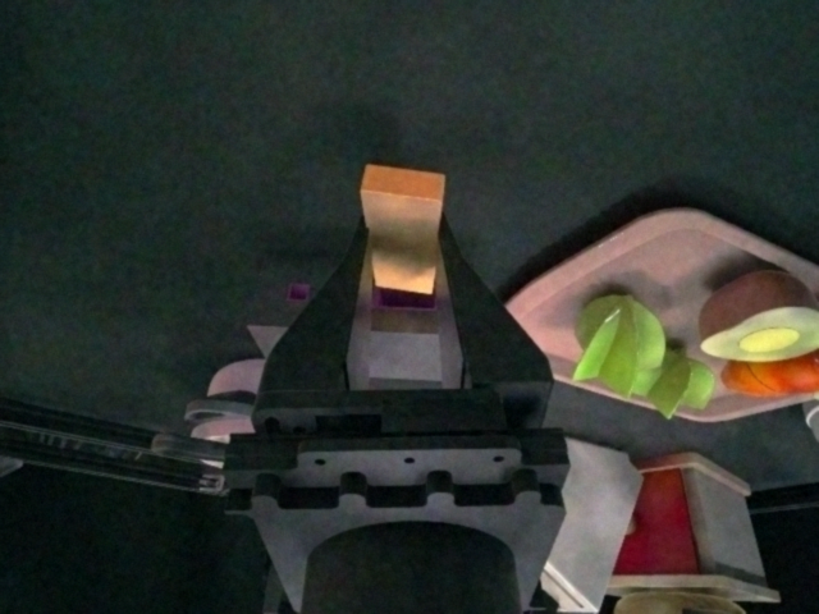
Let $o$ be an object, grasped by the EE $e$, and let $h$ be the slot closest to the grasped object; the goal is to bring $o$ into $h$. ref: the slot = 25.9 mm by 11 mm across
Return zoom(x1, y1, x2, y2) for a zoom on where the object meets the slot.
zoom(270, 60, 570, 360)
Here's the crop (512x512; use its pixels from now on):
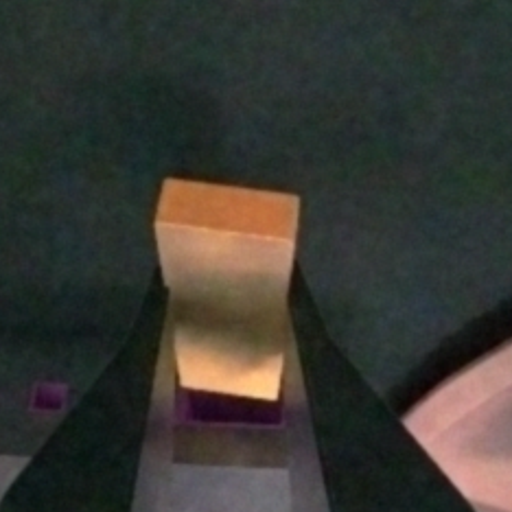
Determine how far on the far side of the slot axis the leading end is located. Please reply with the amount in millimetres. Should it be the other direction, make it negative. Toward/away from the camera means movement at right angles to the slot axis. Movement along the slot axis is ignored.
-3.0
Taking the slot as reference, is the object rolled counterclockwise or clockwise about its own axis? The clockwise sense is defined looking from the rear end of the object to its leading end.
clockwise
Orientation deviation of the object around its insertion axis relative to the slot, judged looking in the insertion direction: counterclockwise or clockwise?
clockwise
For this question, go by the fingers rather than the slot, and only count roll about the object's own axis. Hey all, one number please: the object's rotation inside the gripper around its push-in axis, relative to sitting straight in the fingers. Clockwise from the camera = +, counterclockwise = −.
10°
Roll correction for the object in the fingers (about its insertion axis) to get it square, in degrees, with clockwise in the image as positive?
-10°
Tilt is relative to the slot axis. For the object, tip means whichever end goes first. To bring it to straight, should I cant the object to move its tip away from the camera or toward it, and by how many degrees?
Tip toward the camera, 11°
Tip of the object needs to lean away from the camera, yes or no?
No
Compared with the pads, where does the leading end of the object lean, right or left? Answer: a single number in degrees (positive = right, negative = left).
0
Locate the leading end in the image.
(231, 376)
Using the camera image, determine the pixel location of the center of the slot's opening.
(234, 405)
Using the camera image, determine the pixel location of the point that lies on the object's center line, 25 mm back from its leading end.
(230, 333)
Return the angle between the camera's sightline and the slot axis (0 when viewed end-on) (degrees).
32
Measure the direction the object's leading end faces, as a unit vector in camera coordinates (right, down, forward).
[0.00, 0.34, 0.94]
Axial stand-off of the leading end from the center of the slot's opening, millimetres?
18.6 mm
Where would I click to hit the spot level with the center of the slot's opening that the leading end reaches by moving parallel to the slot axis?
(233, 414)
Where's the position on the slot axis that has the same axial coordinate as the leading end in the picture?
(232, 366)
